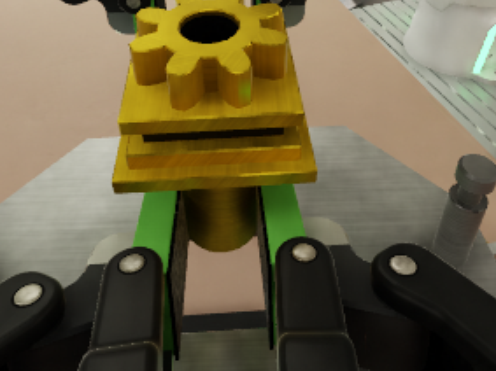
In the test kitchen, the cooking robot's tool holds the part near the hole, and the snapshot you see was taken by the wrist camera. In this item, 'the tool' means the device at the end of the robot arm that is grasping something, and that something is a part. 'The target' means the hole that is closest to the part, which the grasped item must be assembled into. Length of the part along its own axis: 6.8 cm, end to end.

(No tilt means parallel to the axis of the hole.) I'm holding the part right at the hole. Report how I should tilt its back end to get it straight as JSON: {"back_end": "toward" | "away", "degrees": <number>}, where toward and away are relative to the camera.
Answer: {"back_end": "away", "degrees": 3}
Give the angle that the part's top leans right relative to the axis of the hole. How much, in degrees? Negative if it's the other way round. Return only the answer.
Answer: 0
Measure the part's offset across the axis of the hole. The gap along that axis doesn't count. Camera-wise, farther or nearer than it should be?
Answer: Farther
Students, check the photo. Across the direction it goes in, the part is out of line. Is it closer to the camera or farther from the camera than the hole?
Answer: Farther
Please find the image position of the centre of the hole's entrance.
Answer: (217,265)
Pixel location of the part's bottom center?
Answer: (222,217)
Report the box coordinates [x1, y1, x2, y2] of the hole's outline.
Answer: [148, 210, 286, 335]
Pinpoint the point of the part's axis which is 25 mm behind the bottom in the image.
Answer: (218,160)
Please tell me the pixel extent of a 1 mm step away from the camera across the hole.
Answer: 3.2
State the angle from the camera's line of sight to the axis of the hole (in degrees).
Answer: 32
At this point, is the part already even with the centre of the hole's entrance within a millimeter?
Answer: no
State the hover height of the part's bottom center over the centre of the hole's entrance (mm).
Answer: 13
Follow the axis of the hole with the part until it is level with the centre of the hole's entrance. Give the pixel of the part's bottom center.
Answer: (224,245)
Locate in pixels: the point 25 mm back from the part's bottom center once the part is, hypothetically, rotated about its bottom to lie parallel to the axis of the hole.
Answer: (217,157)
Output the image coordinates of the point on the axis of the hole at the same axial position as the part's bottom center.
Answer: (215,238)
